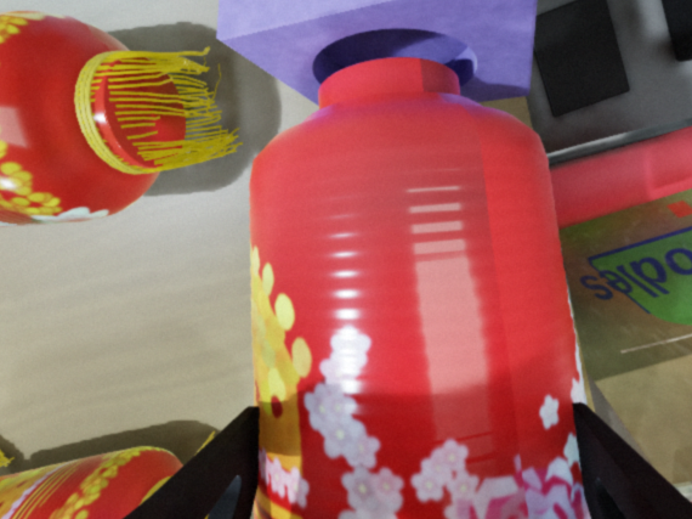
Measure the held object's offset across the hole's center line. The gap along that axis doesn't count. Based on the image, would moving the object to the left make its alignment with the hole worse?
Yes
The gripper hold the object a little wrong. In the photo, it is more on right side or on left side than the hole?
Left side
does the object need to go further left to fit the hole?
no
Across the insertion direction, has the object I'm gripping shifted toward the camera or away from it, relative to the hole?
It has shifted away from the camera.
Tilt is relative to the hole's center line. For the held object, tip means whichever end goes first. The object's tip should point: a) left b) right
b
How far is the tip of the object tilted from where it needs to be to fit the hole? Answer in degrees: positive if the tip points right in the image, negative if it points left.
-4°
